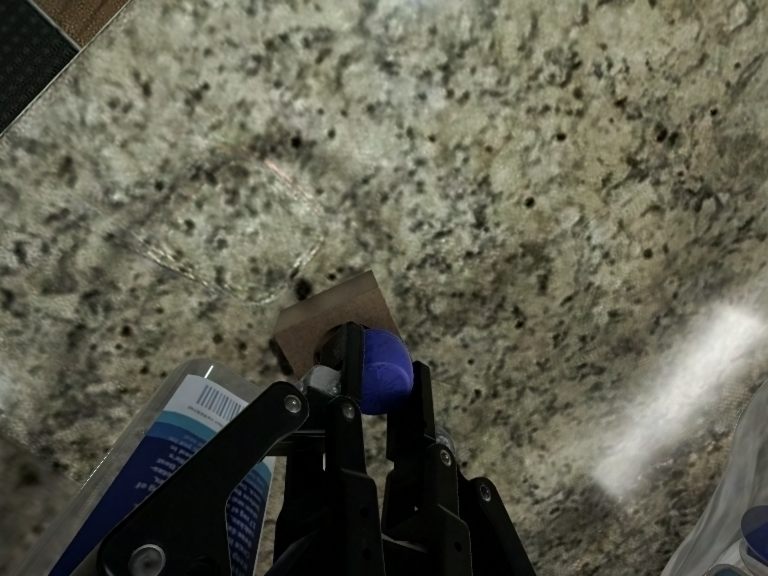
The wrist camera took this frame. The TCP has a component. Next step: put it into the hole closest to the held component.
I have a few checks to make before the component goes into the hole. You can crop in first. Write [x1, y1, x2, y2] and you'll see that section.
[260, 240, 490, 470]
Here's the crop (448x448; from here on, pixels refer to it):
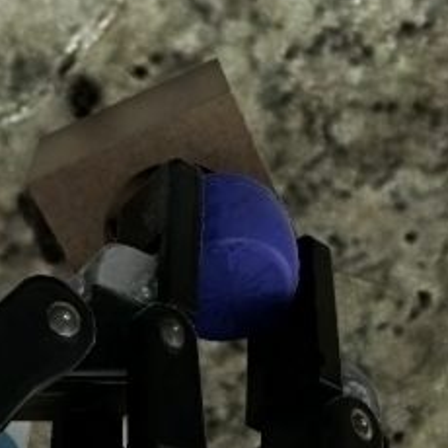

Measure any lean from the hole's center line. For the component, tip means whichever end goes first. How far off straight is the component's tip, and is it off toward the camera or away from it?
10°, toward the camera

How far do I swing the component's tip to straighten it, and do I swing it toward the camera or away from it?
10°, away from the camera
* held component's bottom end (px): (217, 226)
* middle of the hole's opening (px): (175, 229)
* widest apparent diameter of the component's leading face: 133 px
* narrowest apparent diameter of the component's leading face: 109 px
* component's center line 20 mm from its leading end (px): (229, 283)
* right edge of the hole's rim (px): (245, 216)
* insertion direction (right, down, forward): [-0.13, -0.27, 0.95]
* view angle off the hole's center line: 25°
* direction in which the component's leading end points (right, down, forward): [-0.15, -0.42, 0.89]
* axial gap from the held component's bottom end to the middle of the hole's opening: 3 mm
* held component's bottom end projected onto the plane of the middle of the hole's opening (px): (215, 220)
